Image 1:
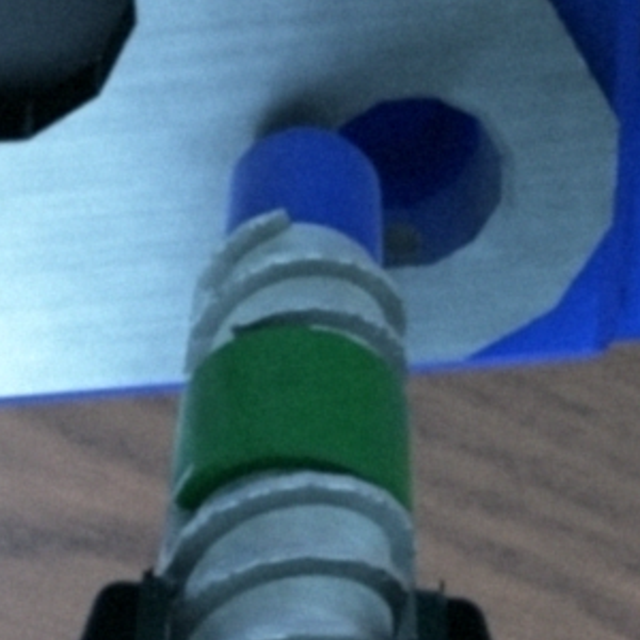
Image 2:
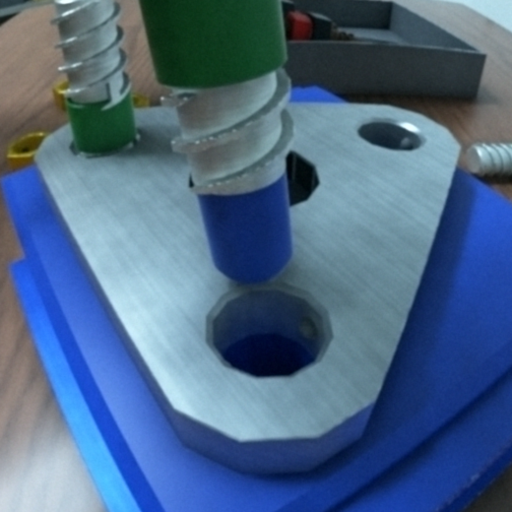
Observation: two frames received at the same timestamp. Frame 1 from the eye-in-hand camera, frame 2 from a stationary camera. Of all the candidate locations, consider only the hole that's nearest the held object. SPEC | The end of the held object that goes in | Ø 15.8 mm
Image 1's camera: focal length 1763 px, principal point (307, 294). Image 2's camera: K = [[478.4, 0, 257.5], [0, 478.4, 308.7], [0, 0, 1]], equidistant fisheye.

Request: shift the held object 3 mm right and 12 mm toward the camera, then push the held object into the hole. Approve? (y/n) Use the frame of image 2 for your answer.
No. Tilt the held object's tail end 7.7° right and 3.5° toward the camera, pivoting on its leading end. Then make that move, and push it straight in.
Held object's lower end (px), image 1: (304, 179)
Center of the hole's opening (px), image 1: (409, 190)
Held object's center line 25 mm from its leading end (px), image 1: (298, 321)
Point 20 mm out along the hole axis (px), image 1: (440, 283)
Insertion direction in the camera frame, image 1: [-0.10, -0.51, 0.85]
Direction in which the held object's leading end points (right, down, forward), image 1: [0.02, -0.58, 0.81]
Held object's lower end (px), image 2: (254, 263)
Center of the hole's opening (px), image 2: (268, 326)
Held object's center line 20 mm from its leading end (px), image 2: (239, 172)
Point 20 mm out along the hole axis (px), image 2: (272, 242)
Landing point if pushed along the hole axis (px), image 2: (254, 279)
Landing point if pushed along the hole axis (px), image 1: (300, 160)
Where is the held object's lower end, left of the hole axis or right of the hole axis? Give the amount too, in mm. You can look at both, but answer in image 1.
10 mm left
